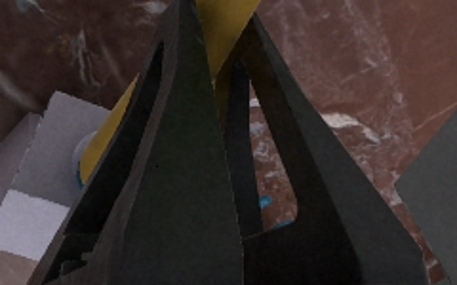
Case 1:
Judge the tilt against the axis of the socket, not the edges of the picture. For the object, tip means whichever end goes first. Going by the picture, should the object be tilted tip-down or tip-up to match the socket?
tip-up

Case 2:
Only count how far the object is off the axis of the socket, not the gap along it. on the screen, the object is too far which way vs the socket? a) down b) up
a

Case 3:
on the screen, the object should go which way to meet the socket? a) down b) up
b

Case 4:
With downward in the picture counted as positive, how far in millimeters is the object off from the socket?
+9 mm
